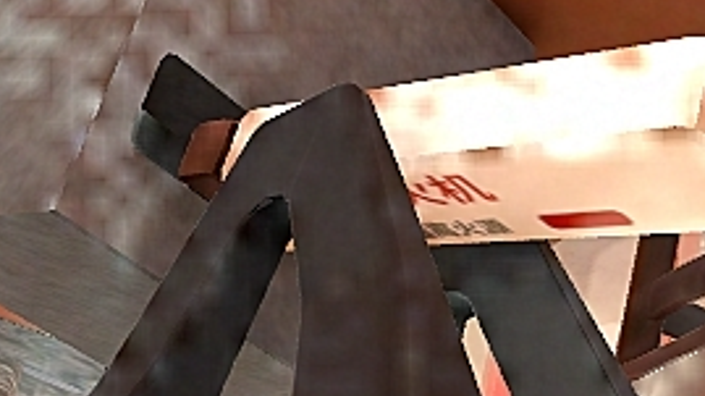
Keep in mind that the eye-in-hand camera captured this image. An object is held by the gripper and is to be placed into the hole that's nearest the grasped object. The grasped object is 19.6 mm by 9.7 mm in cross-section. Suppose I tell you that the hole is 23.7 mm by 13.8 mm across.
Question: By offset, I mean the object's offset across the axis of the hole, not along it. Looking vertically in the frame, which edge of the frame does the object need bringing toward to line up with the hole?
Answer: The top edge
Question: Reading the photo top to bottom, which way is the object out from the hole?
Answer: Toward the bottom
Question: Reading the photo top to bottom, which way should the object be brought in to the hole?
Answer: Toward the top
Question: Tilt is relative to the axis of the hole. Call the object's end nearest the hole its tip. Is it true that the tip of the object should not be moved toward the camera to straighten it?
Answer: No
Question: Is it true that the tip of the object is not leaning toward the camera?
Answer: Yes
